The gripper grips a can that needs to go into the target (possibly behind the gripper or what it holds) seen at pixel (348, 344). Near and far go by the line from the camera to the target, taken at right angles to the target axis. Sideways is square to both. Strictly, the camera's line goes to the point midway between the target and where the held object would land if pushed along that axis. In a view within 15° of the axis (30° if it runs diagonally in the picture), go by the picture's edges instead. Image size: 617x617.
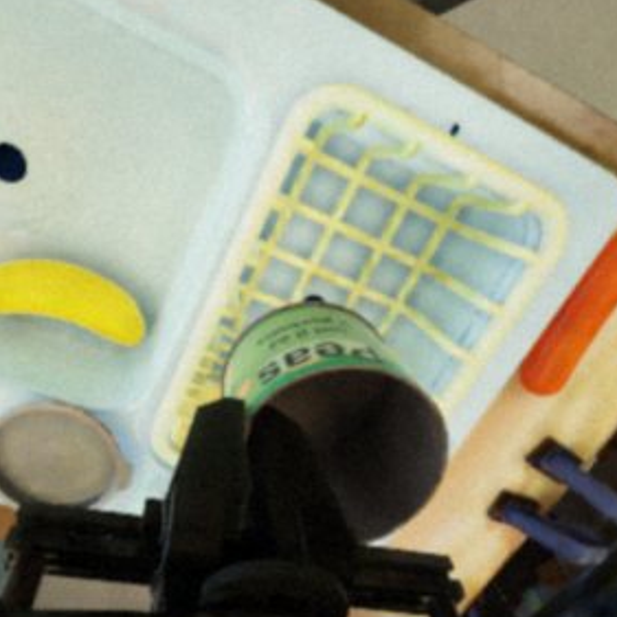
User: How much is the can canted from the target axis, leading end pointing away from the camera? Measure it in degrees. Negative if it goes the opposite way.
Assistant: 0.6
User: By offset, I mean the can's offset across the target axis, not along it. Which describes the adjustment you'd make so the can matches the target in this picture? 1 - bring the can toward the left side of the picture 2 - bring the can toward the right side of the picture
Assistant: 2
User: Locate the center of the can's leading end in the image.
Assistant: x=306, y=383
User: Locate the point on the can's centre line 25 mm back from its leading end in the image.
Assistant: x=319, y=415
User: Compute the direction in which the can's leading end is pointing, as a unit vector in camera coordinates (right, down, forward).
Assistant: [-0.06, -0.40, 0.91]
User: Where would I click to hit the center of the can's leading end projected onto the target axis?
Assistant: x=369, y=375
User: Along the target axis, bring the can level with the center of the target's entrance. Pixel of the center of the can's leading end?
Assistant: x=292, y=351
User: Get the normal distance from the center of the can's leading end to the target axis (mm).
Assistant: 25.0
